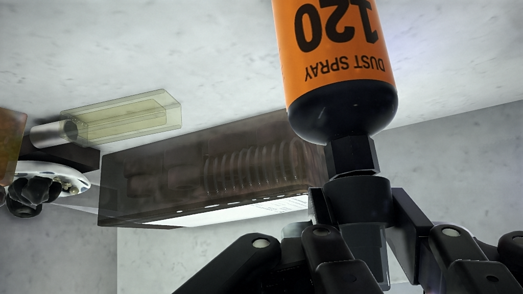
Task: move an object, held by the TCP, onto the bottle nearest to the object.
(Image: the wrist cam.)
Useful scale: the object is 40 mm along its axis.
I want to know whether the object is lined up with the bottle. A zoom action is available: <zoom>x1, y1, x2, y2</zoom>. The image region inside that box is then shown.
<zoom>260, 120, 420, 280</zoom>
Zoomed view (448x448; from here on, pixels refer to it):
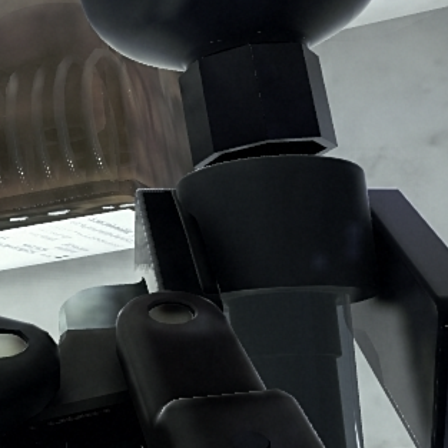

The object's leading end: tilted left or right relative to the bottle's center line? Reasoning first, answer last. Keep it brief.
Leading end at [268, 177]
20 mm back along its center line: [283, 321]
If it were straight, that would be at [295, 320]
The difference has a component of 12.1 px left
At about 7.56 px/mm, that's 12.1 / 7.56 = 1.6 mm
Its tail end leans asin(1.6 / 20) = 5° that way, so its leading end points right
Final answer: right

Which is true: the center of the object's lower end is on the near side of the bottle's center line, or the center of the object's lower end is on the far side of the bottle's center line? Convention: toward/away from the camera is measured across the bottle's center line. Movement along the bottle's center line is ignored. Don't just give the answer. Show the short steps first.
Leading end at [268, 177], bottle at [264, 157]
Gap along the axis ≈ 4.1 mm
Pushed straight on, it lands at [263, 150]
Its miss has a component of 7.0 px to the near side
Scale that way ≈ 1.51 px/mm
Offset = 7.0 / 1.51 = 4.6 mm
Final answer: near side

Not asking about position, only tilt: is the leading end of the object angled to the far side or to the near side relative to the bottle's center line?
far side
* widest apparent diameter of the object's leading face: 189 px
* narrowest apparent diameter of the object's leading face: 43 px
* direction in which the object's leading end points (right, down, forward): [-0.02, -0.94, 0.34]
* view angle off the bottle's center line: 78 deg
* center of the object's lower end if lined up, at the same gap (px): [269, 184]
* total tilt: 5 deg
